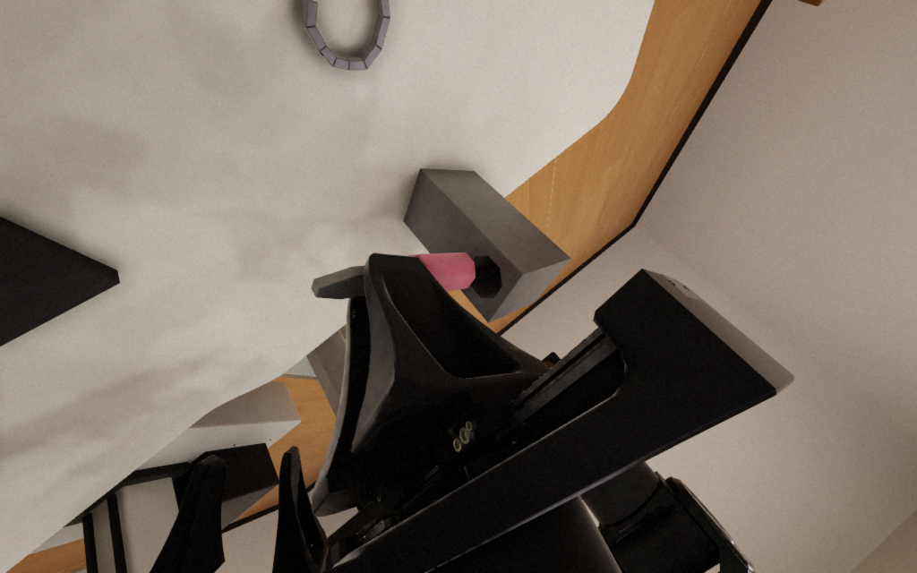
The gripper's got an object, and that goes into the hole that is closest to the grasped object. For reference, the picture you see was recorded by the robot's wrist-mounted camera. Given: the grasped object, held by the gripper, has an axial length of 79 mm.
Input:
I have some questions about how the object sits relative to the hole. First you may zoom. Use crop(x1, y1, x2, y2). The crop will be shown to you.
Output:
crop(410, 210, 520, 320)
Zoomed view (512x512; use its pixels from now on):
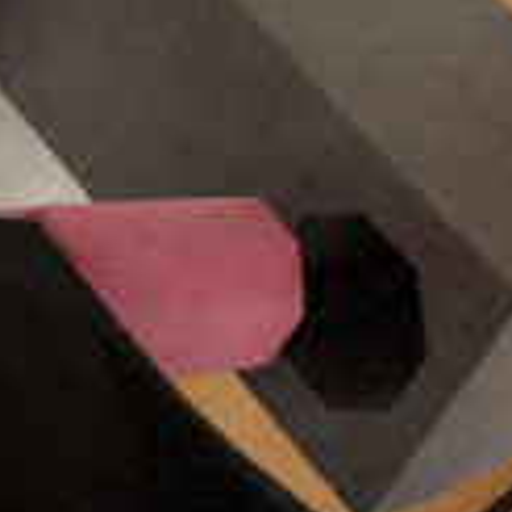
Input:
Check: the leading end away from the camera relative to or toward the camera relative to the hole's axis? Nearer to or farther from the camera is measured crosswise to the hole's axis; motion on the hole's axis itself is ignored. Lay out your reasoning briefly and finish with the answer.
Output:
Leading end at [243, 281], hole at [344, 313]
Gap along the axis ≈ 12.0 mm
Pushed straight in, it lands at [313, 262]
Its miss has a component of 16.5 px away from the camera
Scale that way ≈ 5.95 px/mm
Offset = 16.5 / 5.95 = 2.8 mm
Answer: away
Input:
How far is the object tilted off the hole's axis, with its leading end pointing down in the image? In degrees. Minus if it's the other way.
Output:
6
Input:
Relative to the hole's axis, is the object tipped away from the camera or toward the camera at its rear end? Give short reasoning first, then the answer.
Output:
Leading end at [243, 281]
20 mm back along its center line: [120, 294]
If it were straight, that would be at [111, 316]
The difference has a component of 13.3 px toward the camera
At about 5.74 px/mm, that's 13.3 / 5.74 = 2.3 mm
Its rear end leans asin(2.3 / 20) = 7° that way, so its leading end points away from the camera
Answer: toward
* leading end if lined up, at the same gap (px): [275, 334]
